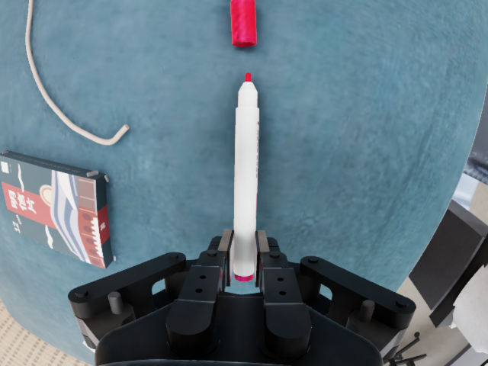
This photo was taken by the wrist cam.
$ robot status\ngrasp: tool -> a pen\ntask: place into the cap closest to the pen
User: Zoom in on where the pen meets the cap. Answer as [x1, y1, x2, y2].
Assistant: [190, 10, 310, 130]
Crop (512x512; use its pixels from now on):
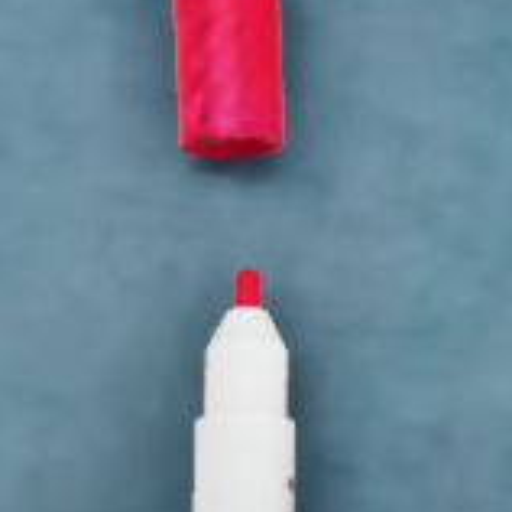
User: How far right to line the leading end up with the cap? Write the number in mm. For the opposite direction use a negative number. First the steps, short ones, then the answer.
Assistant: Leading end at (248, 269), cap at (232, 148)
Gap along the axis ≈ 19.2 mm
Pushed straight in, it lands at (243, 147)
Its miss has a component of 10.4 px right
Scale that way ≈ 6.69 px/mm
Offset = 10.4 / 6.69 = 1.6 mm
So: -1.6
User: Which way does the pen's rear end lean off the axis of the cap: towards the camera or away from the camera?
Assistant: towards
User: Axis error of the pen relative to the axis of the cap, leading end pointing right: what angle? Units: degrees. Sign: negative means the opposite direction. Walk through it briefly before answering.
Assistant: Leading end at (248, 269)
30 mm back along its center line: (244, 462)
If it were straight, that would be at (255, 463)
The difference has a component of 11.4 px left
At about 6.66 px/mm, that's 11.4 / 6.66 = 1.7 mm
Its rear end leans asin(1.7 / 30) = 3° that way, so its leading end points right
So: 3
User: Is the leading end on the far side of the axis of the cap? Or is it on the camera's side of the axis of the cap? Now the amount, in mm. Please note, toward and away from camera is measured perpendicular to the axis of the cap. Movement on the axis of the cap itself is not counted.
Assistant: Hard to tell from this view: probably between 5.0 mm to the camera's side and 7.0 mm to the far side. A closer look or another angle would help.
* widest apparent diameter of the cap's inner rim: 91 px
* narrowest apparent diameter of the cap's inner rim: 16 px
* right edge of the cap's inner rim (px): (278, 146)
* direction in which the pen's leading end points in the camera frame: [0.02, -0.99, -0.11]
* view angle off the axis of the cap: 79 degrees
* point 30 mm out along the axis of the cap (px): (240, 340)
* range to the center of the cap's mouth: 16.1 cm
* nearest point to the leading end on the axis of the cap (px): (238, 270)
